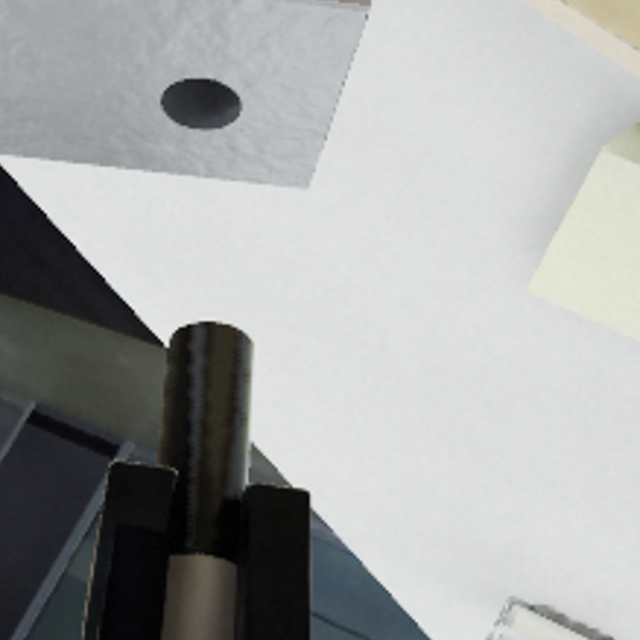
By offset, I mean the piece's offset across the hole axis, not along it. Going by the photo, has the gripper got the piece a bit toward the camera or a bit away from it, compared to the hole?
A bit toward the camera, 3.7 mm.
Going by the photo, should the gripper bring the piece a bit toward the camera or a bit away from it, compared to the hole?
A bit away from the camera, 3.7 mm.
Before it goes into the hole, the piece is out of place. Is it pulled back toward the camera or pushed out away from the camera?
Pulled back
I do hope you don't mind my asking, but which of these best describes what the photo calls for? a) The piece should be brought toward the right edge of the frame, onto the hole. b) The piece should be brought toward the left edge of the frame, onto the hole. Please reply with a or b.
b
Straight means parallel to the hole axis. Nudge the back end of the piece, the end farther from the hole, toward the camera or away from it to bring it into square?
Away from it
